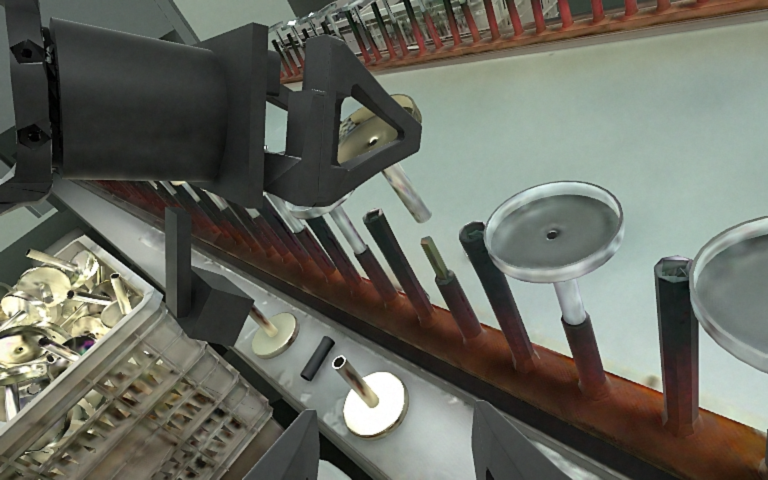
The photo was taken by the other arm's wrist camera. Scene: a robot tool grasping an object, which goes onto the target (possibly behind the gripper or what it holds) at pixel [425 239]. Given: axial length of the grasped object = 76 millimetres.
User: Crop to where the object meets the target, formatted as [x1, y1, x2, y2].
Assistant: [370, 170, 470, 270]
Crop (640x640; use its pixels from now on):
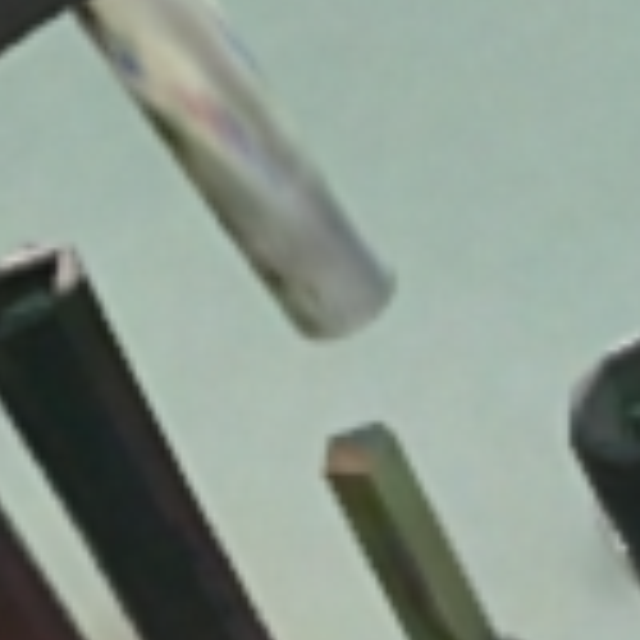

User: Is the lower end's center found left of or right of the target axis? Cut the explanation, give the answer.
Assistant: right

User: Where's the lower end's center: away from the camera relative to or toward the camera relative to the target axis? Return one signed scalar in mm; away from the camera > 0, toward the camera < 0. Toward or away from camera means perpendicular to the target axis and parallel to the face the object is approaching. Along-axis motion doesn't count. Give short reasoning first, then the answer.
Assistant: Lower end at (344, 297), target at (354, 446)
Gap along the axis ≈ 15.4 mm
Pushed straight on, it lands at (395, 401)
Its miss has a component of 22.2 px away from the camera
Scale that way ≈ 5.47 px/mm
Offset = 22.2 / 5.47 = 4.1 mm
Answer: 4.1

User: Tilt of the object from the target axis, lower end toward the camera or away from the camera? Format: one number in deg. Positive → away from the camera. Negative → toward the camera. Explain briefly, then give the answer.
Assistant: If it were straight, the object would be seen about 56° from end-on
It's seen about 52° from end-on
Its top leans 56 - 52 = 4° toward the camera, so its lower end points away from the camera
Answer: 4

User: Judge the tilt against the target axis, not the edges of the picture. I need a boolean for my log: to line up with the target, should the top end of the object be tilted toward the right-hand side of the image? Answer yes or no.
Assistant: yes

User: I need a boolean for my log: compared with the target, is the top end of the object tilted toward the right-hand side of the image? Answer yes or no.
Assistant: no
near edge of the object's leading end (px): (361, 329)
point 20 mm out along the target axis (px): (285, 311)
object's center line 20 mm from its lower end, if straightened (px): (272, 153)
